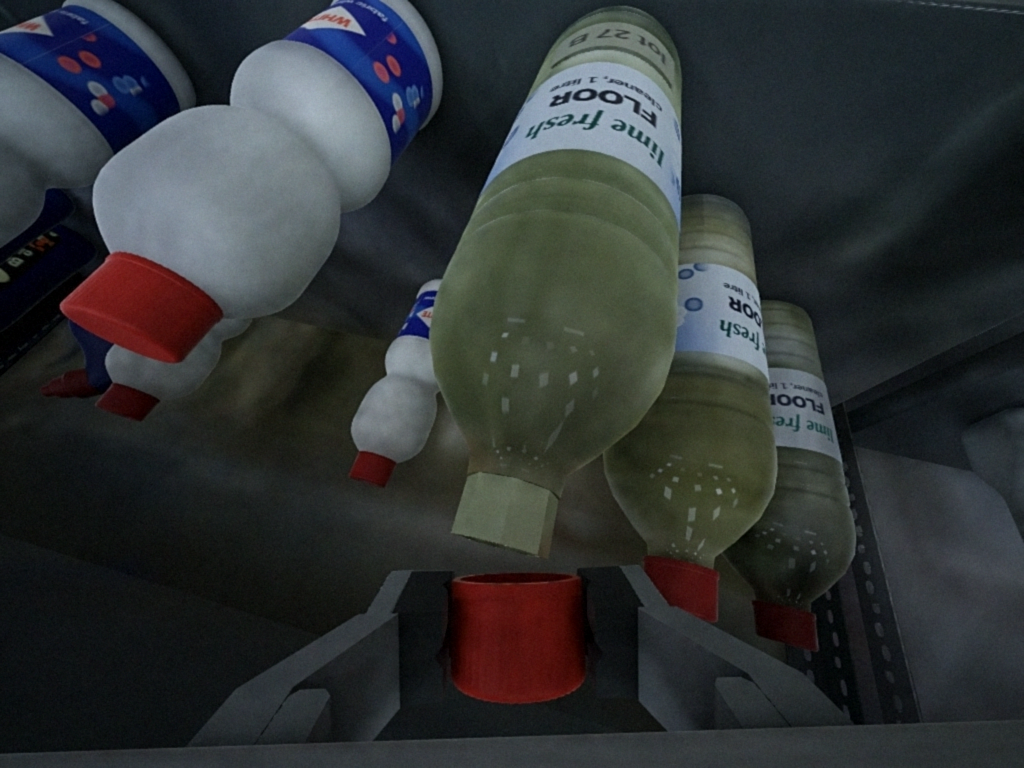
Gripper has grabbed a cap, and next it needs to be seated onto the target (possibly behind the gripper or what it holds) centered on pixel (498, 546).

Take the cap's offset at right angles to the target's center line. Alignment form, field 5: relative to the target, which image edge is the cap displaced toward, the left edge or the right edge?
Right edge
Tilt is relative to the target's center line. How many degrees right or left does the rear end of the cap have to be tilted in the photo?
15.0° left.
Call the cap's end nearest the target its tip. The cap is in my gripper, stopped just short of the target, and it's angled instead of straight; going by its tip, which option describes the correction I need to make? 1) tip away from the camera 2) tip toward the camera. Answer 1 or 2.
1
